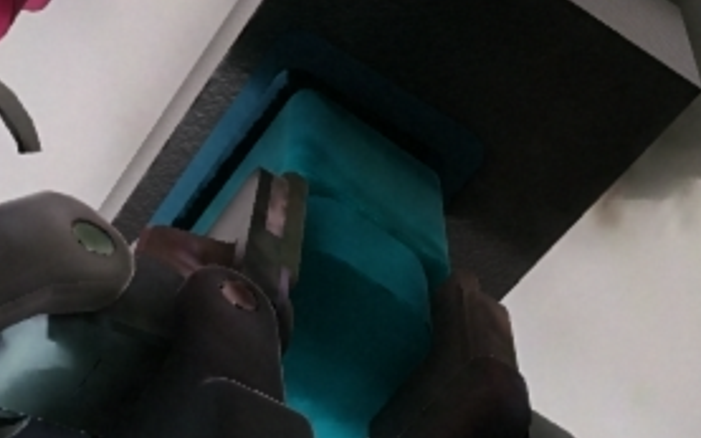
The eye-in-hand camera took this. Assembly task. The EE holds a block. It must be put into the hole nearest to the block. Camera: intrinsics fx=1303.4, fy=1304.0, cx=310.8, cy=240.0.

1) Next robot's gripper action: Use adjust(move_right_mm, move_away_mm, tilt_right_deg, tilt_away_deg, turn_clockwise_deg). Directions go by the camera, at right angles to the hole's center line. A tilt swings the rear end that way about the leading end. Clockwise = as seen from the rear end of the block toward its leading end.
adjust(-0.8, 0.0, -3, 10, -3)
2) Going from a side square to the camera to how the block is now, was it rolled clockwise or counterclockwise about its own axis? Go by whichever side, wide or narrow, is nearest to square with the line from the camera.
clockwise
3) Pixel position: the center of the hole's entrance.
(275,238)
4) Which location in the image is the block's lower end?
(274,260)
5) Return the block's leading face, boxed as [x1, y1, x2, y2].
[110, 79, 449, 420]
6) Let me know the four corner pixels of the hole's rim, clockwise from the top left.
(288,59), (456,163), (263,388), (112,305)
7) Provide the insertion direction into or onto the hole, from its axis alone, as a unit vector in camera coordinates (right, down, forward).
[0.11, -0.57, 0.82]
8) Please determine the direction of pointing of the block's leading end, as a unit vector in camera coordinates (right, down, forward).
[0.03, -0.43, 0.90]
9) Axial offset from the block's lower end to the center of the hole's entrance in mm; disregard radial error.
7 mm
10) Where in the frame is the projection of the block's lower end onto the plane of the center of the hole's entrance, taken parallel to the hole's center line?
(279,239)
